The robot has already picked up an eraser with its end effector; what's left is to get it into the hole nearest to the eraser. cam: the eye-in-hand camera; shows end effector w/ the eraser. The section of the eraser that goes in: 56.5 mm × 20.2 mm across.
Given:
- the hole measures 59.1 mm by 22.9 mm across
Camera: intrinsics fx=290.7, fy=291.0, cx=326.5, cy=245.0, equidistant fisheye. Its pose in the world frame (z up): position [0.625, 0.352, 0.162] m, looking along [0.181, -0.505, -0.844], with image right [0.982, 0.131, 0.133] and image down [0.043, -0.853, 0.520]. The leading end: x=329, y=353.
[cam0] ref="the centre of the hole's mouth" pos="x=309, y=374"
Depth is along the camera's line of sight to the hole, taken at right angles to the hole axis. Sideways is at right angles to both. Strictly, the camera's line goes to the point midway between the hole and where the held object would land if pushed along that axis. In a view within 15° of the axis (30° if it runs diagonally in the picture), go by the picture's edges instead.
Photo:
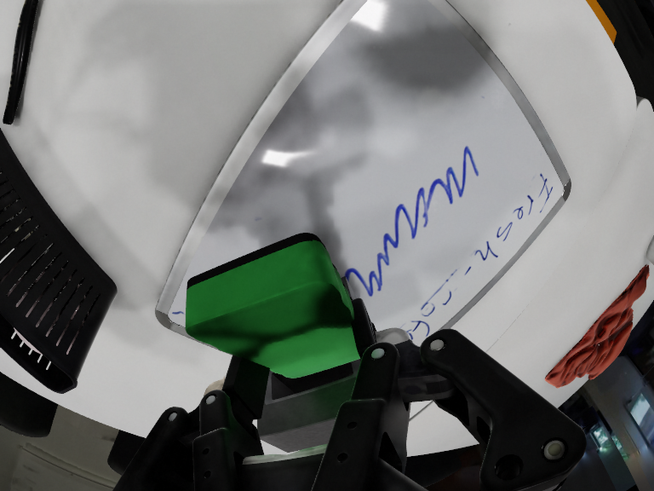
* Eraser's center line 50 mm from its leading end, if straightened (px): x=290, y=303
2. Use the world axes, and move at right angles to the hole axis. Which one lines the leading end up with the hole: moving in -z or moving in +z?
+z
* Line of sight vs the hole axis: 40°
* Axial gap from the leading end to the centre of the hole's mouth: 9.9 mm
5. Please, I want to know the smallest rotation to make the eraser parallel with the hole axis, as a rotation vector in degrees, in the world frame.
[-18, -11, 4]
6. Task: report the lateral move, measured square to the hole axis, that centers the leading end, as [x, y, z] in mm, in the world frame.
[-16.5, -10.2, 3.5]
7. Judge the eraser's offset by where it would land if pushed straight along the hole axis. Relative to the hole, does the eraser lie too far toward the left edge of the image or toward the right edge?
It lies too far toward the right edge.
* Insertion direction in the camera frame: [0.41, 0.75, 0.52]
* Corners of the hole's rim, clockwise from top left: x=271, y=373, x=347, y=346, x=354, y=374, x=271, y=400
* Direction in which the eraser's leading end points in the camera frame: [0.28, 0.54, 0.80]
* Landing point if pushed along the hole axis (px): x=335, y=360
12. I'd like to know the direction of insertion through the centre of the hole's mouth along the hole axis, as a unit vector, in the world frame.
[0.53, -0.85, 0.00]
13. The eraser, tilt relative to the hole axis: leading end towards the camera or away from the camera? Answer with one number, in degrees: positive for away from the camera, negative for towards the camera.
+20
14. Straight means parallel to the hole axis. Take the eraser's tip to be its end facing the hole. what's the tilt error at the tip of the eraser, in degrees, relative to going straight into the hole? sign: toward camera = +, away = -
-20°
